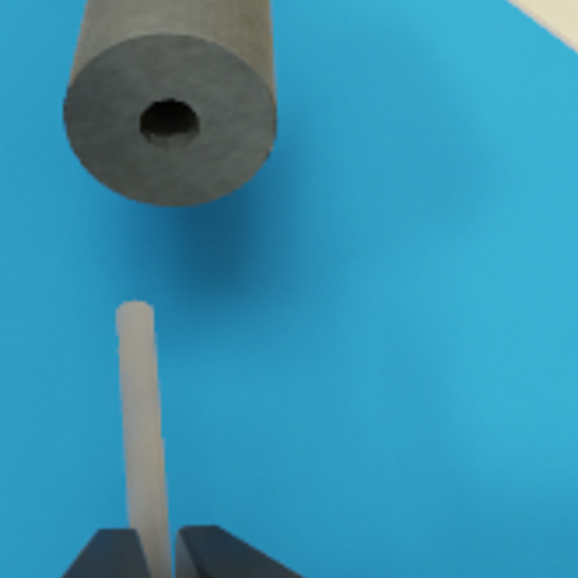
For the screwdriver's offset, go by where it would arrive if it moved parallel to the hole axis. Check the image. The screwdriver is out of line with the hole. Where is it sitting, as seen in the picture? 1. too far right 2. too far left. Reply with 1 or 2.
2
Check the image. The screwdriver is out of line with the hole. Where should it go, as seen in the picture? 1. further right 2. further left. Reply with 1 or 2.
1
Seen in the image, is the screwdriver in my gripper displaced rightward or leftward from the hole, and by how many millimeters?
Leftward, 2.1 mm
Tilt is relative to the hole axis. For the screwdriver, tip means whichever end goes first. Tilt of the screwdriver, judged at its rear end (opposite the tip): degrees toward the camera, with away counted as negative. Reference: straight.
-17°
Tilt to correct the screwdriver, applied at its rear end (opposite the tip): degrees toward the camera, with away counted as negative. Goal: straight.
17°
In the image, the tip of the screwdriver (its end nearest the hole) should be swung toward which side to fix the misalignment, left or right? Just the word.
right
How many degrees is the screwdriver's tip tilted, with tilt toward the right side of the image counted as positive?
-9°
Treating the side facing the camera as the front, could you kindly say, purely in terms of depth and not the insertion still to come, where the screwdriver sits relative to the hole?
Behind it
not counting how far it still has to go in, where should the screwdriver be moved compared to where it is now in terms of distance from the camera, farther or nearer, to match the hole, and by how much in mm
nearer, 8.4 mm
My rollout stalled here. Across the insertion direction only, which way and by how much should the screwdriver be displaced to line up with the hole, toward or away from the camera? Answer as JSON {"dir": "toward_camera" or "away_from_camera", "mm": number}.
{"dir": "toward_camera", "mm": 8.4}
